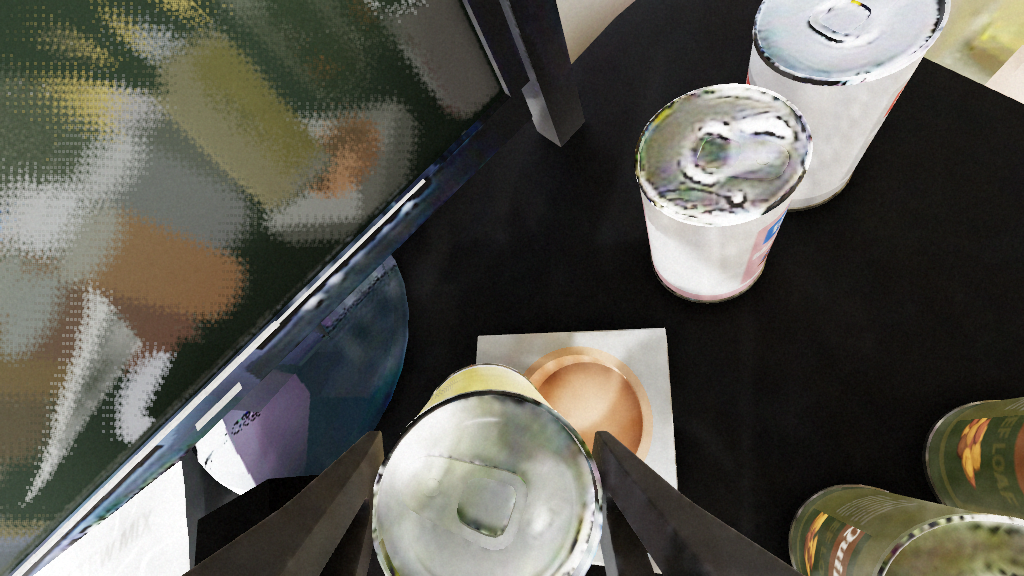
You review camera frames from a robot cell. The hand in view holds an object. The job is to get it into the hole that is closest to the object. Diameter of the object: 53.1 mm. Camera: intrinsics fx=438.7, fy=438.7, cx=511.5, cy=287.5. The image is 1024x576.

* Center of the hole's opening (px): (576, 418)
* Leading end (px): (486, 425)
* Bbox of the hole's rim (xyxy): [516, 354, 643, 488]
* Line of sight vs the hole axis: 12.7°
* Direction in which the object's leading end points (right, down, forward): [-0.06, 0.10, 0.99]
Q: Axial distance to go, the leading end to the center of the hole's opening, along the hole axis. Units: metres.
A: Can't tell exactly from nearly end-on: probably 0.011 to 0.033 m. A look from the side would help.
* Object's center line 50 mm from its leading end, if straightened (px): (425, 419)
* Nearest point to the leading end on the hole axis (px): (565, 415)
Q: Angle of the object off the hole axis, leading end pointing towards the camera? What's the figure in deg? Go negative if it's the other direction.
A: -26.0
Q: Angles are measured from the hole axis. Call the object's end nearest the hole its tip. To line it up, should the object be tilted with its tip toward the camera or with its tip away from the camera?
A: Tilt it 26.0° with its tip toward the camera.
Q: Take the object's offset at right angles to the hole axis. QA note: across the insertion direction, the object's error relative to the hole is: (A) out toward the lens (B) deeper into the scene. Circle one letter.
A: B
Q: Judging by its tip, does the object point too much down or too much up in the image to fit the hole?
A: up
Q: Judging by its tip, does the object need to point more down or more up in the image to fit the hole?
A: down
